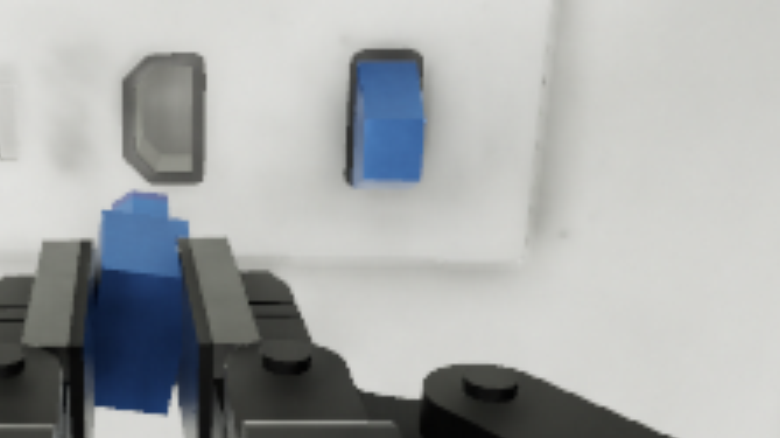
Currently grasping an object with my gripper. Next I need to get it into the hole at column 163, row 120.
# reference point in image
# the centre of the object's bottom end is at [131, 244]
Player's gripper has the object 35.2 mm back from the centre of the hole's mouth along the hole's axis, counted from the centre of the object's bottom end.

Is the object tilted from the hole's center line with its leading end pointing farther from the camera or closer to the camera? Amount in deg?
closer, 6°
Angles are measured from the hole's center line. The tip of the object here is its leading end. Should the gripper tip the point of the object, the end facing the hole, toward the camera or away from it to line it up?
Away from it
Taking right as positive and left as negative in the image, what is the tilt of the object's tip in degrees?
-10°
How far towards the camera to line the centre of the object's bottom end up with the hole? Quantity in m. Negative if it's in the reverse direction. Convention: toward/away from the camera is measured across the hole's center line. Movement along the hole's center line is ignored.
0.011
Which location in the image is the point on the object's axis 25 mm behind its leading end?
[135, 334]
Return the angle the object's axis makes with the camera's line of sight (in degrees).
28°
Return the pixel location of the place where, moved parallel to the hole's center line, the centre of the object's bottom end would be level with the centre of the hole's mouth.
[152, 178]
